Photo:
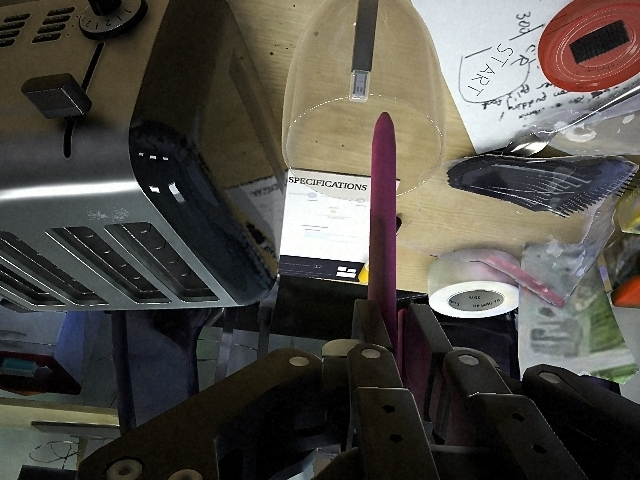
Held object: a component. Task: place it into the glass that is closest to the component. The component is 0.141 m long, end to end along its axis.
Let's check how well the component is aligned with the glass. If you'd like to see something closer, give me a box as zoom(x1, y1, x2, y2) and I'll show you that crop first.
zoom(250, 0, 630, 380)
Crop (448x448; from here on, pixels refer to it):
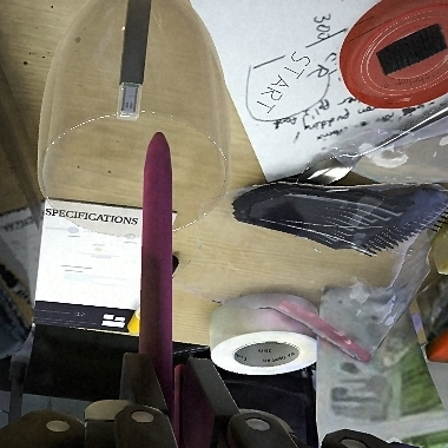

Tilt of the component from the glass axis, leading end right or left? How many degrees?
right, 1 degree

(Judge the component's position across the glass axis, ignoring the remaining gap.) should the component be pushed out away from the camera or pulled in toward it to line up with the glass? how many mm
pushed out away from the camera, 31 mm

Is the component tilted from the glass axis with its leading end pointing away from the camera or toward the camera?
toward

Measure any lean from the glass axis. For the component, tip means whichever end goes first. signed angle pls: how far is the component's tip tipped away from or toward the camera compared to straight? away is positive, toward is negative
-5°
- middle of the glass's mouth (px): (132, 183)
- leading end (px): (159, 132)
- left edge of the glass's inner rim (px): (42, 184)
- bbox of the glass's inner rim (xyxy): [42, 115, 225, 235]
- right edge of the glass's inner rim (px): (225, 182)
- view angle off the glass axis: 50 degrees
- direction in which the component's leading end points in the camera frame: [0.07, -0.90, 0.42]
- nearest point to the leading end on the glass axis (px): (132, 188)
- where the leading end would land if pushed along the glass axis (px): (159, 127)
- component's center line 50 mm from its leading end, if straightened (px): (160, 248)
